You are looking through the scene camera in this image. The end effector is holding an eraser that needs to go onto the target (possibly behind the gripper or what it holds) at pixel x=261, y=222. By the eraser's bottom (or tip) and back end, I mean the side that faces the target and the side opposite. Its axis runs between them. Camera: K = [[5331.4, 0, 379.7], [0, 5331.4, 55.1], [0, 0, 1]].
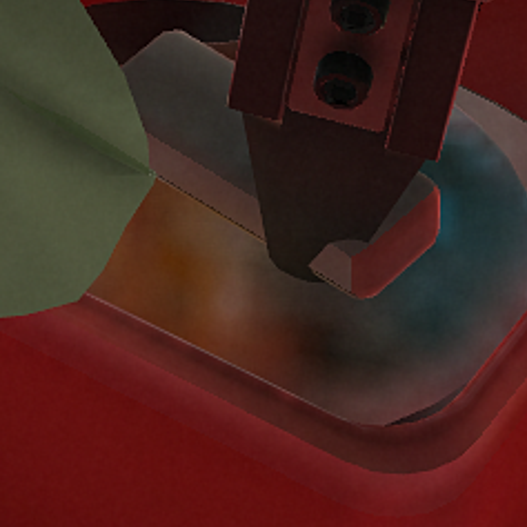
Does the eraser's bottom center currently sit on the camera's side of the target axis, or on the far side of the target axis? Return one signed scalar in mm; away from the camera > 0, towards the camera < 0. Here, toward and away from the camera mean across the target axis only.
0

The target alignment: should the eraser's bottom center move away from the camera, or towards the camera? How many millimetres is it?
0 mm

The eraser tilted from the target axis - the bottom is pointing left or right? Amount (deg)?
right, 3 deg

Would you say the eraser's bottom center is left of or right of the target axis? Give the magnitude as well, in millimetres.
0 mm

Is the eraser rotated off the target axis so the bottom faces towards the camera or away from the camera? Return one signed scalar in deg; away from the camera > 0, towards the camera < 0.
-1

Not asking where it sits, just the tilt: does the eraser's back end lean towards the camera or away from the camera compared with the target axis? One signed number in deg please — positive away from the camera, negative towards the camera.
1

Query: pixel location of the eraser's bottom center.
(267, 194)

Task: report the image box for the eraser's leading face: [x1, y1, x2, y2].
[92, 80, 445, 314]

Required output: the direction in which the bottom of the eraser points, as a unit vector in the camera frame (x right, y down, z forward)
[-0.01, 0.71, 0.70]

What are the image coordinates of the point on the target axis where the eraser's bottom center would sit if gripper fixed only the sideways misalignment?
(263, 196)

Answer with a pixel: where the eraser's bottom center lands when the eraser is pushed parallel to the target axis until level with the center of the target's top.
(265, 220)
